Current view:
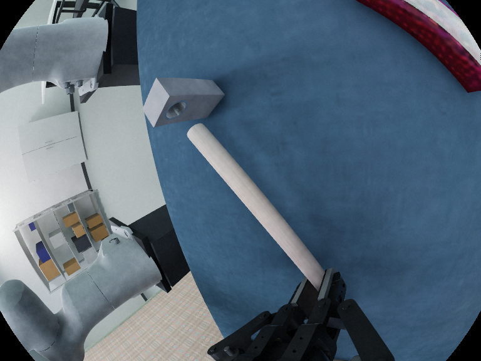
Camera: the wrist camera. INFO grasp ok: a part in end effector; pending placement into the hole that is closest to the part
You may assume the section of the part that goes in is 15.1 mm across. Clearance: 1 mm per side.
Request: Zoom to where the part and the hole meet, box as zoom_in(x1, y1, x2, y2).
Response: zoom_in(140, 80, 260, 200)
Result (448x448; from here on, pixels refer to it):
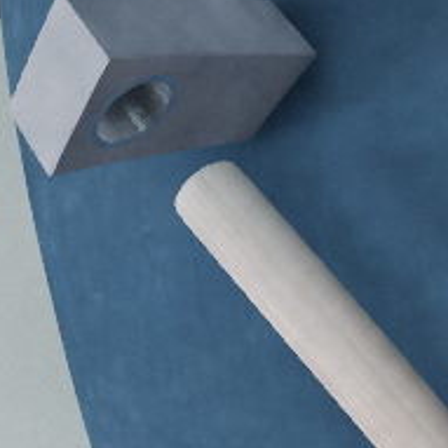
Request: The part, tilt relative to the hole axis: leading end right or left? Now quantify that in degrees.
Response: 3° left
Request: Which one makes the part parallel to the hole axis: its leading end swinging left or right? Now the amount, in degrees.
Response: 3° right
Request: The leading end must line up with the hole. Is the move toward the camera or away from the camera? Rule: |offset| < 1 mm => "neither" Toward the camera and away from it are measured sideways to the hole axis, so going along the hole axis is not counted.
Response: Toward
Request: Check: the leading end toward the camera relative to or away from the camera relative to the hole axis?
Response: Away
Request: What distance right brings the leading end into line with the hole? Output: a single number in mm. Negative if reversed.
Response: -2.5
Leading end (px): (200, 181)
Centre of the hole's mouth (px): (134, 112)
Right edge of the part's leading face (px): (228, 159)
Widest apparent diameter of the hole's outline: 85 px
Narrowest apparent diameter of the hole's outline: 42 px
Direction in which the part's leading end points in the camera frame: [-0.64, -0.77, -0.02]
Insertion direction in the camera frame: [-0.60, -0.80, 0.04]
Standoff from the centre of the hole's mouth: 20.0 mm
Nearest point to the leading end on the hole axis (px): (186, 184)
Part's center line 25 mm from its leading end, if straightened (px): (273, 280)
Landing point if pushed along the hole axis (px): (148, 111)
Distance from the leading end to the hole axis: 4.0 mm
